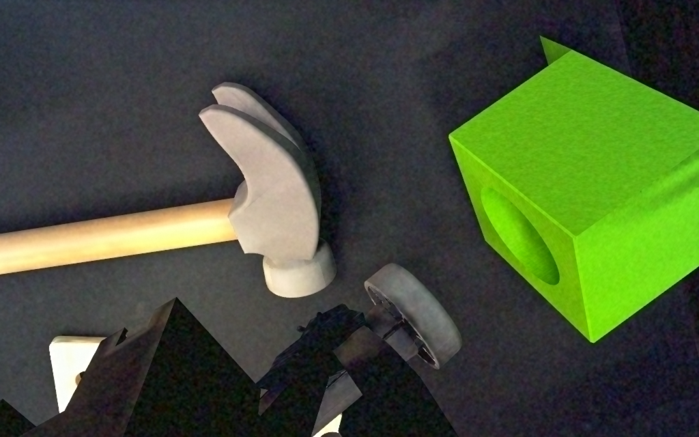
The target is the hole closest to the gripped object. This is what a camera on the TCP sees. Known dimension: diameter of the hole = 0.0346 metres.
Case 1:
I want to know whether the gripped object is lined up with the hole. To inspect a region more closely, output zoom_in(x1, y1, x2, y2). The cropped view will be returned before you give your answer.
zoom_in(250, 47, 640, 437)
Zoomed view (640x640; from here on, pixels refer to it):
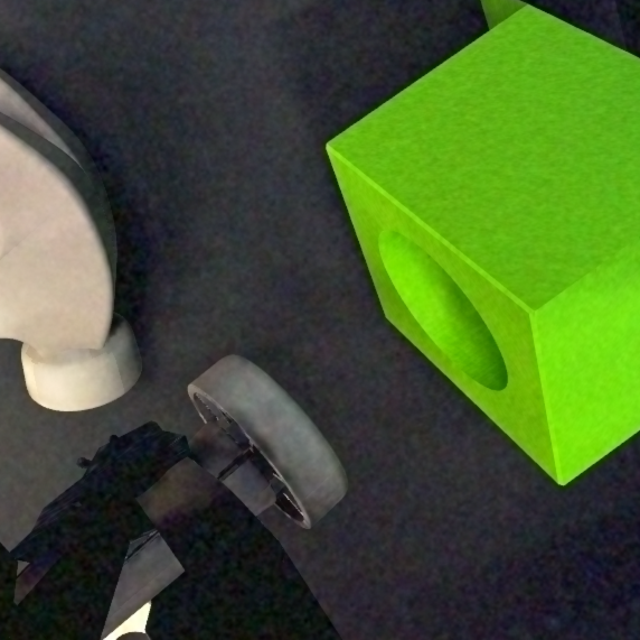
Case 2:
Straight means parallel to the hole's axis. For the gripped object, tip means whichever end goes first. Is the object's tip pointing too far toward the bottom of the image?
No
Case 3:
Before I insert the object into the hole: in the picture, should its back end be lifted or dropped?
Lifted
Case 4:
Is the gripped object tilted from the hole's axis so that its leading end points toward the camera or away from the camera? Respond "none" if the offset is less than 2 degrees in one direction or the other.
away
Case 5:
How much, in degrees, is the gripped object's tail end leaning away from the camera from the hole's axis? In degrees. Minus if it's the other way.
-7
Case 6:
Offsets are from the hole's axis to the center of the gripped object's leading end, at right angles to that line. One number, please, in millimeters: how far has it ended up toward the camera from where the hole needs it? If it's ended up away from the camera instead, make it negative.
-2 mm
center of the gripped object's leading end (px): (288, 420)
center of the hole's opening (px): (439, 310)
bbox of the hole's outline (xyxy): [378, 230, 507, 390]
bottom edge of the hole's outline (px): (501, 390)
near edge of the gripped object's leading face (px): (304, 407)
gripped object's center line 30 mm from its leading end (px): (159, 532)
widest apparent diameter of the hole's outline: 198 px
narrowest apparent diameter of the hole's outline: 54 px
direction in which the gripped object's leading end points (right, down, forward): [0.76, -0.61, 0.20]
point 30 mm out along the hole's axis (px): (303, 407)
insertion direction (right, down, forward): [0.82, -0.57, 0.06]
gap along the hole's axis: 33 mm
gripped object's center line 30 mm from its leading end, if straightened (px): (150, 518)
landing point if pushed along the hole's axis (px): (438, 313)
